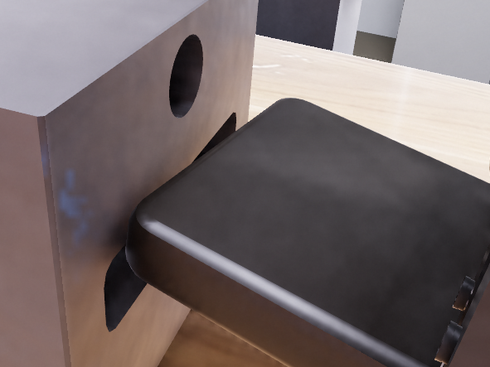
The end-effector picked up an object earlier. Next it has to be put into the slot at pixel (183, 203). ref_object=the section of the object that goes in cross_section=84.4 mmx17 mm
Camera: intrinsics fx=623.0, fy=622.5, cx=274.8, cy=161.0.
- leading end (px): (212, 162)
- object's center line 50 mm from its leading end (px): (377, 246)
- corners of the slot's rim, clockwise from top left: (237, 107), (233, 161), (106, 340), (102, 271)
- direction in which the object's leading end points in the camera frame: [-0.86, -0.42, 0.28]
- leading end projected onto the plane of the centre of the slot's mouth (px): (187, 156)
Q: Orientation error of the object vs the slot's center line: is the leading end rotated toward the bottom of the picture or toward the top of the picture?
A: up
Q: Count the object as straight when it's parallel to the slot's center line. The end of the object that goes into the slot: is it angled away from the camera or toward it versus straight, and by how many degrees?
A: Away from the camera, 5°
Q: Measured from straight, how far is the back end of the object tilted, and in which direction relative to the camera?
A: 5°, toward the camera
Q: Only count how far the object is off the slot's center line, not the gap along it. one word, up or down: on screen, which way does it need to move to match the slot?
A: down
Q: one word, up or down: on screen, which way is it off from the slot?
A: up
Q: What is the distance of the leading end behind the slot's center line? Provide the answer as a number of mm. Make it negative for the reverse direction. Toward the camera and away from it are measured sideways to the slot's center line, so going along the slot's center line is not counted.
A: -7.1
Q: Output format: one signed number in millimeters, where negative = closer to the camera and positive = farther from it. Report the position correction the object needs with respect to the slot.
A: 7.1
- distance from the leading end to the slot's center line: 15.0 mm
